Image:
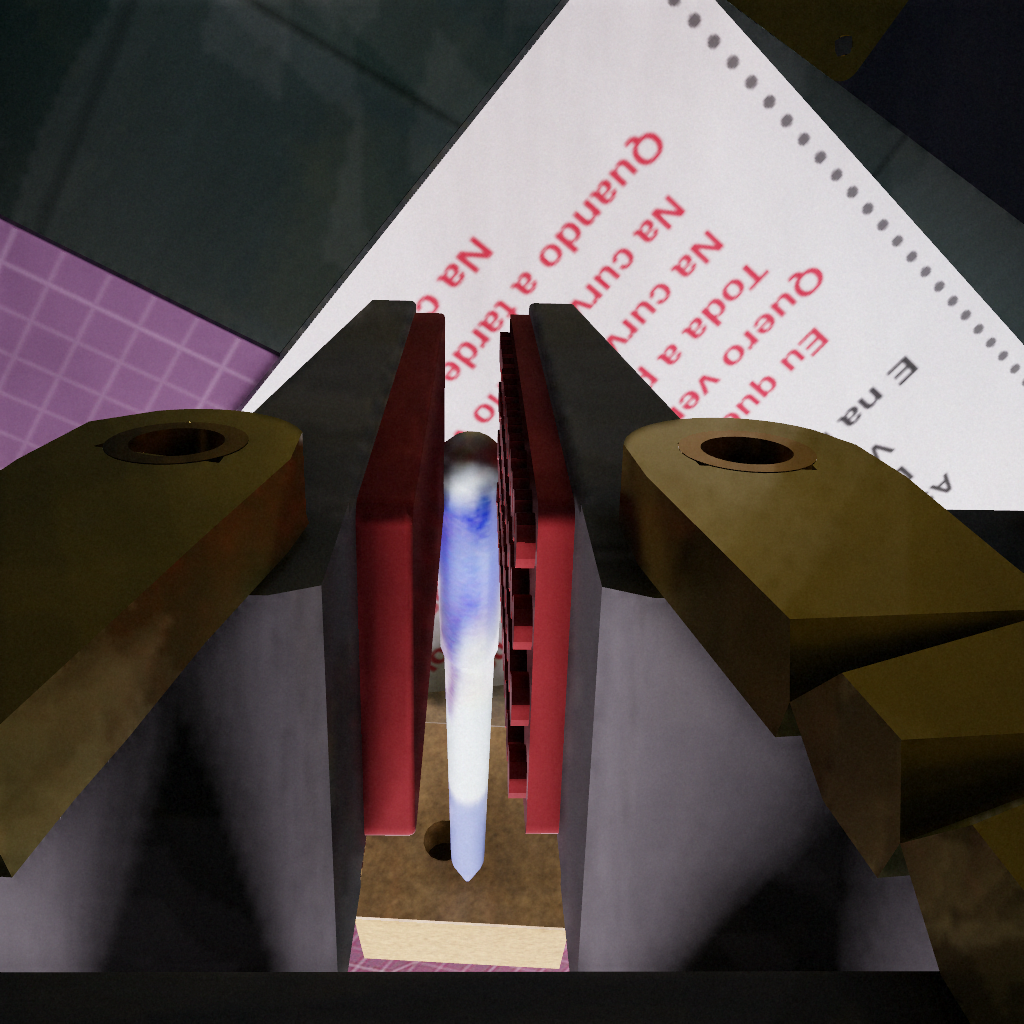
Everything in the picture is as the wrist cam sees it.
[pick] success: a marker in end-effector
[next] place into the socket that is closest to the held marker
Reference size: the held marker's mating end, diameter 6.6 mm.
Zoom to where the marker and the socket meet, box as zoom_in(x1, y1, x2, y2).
zoom_in(310, 750, 550, 990)
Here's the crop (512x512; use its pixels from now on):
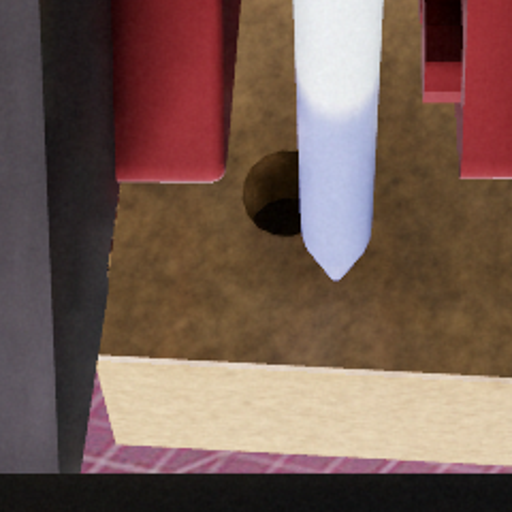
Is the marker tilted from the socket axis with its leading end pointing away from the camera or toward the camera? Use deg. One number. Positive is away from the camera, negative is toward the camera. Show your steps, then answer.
If it were straight, the marker would be seen about 19° from end-on
It's seen about 16° from end-on
Its back end leans 19 - 16 = 3° toward the camera, so its leading end points away from the camera
=> 3
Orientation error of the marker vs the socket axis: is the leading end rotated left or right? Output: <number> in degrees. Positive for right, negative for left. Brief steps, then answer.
Leading end at (336, 272)
50 mm back along its center line: (337, 100)
If it were straight, that would be at (337, 71)
The difference has a component of 0.8 px left
At about 11.61 px/mm, that's 0.8 / 11.61 = 0.1 mm
Its back end leans asin(0.1 / 50) = 0° that way
=> 0
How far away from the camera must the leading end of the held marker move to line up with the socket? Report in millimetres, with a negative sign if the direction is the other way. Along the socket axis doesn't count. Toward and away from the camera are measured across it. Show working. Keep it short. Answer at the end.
Leading end at (336, 272), socket at (286, 192)
Gap along the axis ≈ 2.6 mm
Pushed straight in, it lands at (336, 281)
Its miss has a component of 90.2 px toward the camera
Scale that way ≈ 9.31 px/mm
Offset = 90.2 / 9.31 = 9.7 mm
=> 9.7
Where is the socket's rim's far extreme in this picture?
(285, 149)
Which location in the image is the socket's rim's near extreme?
(286, 236)
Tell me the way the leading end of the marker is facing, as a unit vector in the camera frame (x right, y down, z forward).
[-0.04, 0.58, 0.81]
